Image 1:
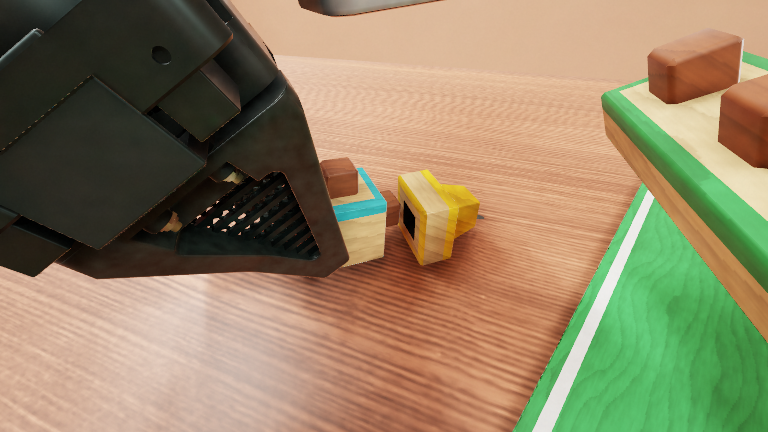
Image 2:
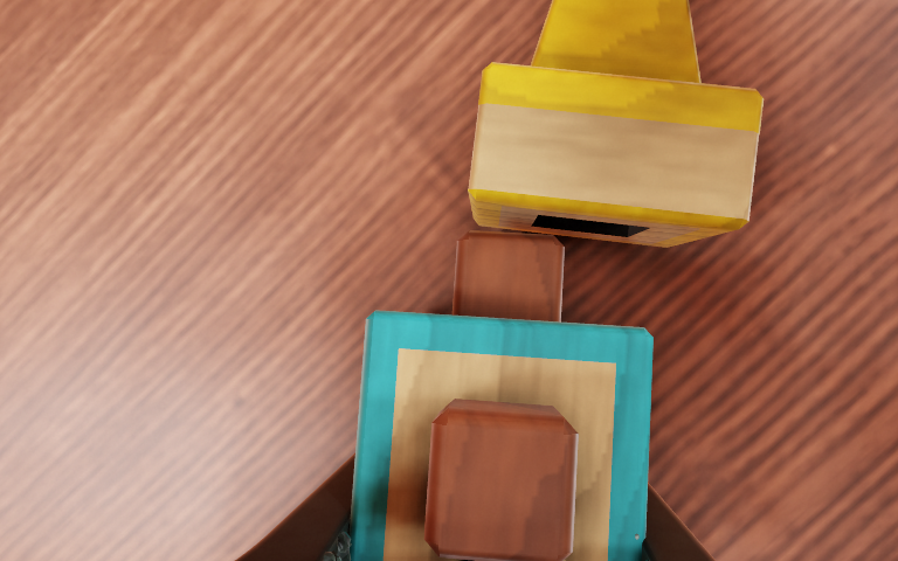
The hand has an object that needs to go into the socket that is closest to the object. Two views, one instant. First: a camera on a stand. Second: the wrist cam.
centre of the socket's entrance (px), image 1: (408, 220)
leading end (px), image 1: (395, 206)
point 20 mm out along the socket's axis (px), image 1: (367, 230)
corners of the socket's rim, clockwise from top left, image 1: (403, 199), (415, 217), (414, 241), (403, 222)
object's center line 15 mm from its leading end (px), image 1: (365, 212)
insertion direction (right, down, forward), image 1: [0.95, -0.21, 0.23]
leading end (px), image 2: (509, 239)
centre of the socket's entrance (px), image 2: (586, 227)
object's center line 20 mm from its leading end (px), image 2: (501, 389)
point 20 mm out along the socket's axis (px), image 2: (568, 374)
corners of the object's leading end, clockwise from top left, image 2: (457, 227), (566, 233), (555, 249), (461, 243)
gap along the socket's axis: 2.9 mm
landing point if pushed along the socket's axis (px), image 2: (512, 217)
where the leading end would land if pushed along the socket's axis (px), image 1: (401, 205)

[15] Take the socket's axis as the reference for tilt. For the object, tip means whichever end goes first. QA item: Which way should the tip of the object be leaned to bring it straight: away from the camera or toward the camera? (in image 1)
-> The tip should be leaned 5° toward the camera.

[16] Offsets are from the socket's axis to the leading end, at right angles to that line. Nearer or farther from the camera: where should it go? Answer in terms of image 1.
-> nearer

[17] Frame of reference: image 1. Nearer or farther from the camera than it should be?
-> farther

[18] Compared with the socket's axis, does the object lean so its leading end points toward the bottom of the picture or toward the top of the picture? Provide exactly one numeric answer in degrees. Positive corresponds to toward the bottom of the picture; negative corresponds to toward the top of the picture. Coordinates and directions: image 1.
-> 1
